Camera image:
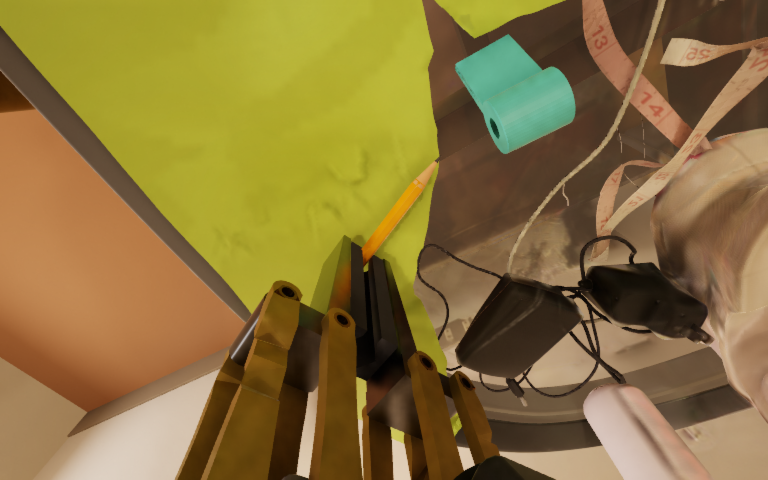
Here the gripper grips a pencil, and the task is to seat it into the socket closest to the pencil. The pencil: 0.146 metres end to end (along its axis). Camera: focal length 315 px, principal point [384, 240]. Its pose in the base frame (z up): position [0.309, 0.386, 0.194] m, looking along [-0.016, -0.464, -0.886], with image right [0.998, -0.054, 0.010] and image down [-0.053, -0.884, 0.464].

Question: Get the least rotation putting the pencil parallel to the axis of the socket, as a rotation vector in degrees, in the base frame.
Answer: [2, -5, -26]
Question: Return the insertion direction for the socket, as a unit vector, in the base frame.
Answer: [0.91, 0.41, 0.00]
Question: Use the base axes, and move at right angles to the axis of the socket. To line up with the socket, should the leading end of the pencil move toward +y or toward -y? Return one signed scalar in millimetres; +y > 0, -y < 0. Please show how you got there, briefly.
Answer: Move toward the bottom of the picture ≈ 0.0 mm, along [0.40, -0.88, 0.28]
Move further from the camera ≈ 0.4 mm, along [0.11, -0.25, -0.96]
y: 0.0 × -0.88 + 0.4 × -0.25 = -0.1 mm
Answer: -0.1
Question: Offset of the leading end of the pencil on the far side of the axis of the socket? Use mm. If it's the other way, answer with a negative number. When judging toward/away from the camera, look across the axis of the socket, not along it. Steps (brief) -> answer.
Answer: Leading end at [441, 155], socket at [494, 128]
Gap along the axis ≈ 27.1 mm
Pushed straight in, it lands at [494, 128]
Its miss has a component of 0.2 px nearer to the camera
Scale that way ≈ 0.53 px/mm
Offset = 0.2 / 0.53 = 0.4 mm
Answer: -0.4
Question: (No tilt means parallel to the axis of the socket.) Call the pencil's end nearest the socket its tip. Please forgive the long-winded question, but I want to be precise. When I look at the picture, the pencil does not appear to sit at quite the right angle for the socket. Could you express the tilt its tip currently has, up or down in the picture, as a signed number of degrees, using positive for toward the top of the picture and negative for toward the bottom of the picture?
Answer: +27°
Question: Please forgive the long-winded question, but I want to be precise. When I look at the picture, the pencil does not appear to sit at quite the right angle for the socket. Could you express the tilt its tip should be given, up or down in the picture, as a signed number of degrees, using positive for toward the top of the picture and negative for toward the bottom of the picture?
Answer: -27°
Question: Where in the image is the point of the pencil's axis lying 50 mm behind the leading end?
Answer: [380, 234]
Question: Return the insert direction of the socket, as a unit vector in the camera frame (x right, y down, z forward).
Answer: [0.89, -0.41, -0.21]
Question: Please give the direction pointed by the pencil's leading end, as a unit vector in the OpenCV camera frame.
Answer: [0.59, -0.76, -0.28]
